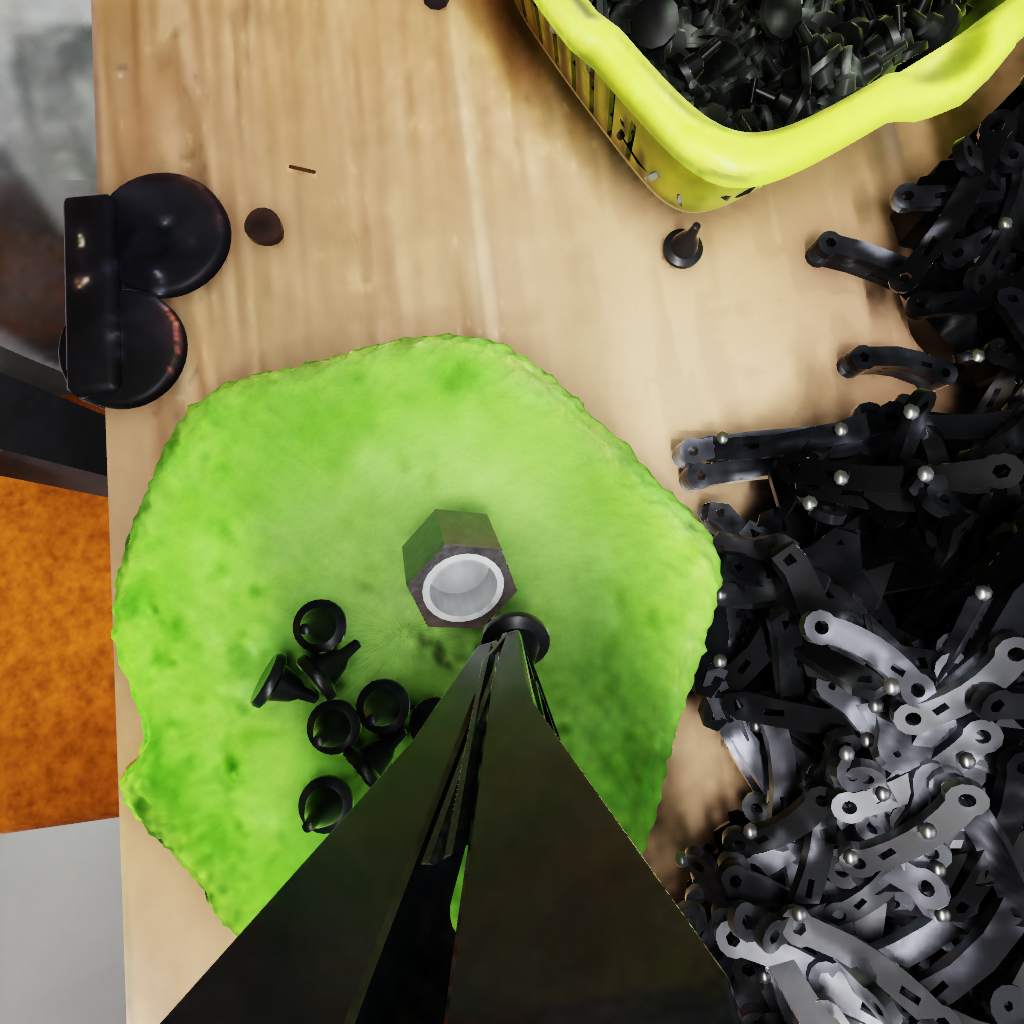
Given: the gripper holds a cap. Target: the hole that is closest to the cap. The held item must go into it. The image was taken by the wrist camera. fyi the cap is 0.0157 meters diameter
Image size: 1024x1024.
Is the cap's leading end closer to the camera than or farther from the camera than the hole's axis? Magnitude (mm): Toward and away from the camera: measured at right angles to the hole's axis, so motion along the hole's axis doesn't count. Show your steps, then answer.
Leading end at [515, 635], hole at [463, 588]
Gap along the axis ≈ 17.2 mm
Pushed straight in, it lands at [499, 592]
Its miss has a component of 15.0 px farther from the camera
Scale that way ≈ 3.12 px/mm
Offset = 15.0 / 3.12 = 4.8 mm
Answer: 4.8 mm farther
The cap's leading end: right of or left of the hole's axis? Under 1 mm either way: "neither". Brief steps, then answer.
Leading end at [515, 635], hole at [463, 588]
Gap along the axis ≈ 17.2 mm
Pushed straight in, it lands at [499, 592]
Its miss has a component of 32.8 px right
Scale that way ≈ 3.9 px/mm
Offset = 32.8 / 3.9 = 8.4 mm
Answer: Right
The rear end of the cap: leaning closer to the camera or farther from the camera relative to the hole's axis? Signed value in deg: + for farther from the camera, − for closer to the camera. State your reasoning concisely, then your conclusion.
If it were straight, the cap would be seen about 43° from end-on
It's seen about 41° from end-on
Its rear end leans 43 - 41 = 2° closer to the camera, so its leading end points farther from the camera
Answer: -2
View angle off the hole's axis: 36 deg
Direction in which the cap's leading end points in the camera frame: [-0.05, -0.47, 0.88]
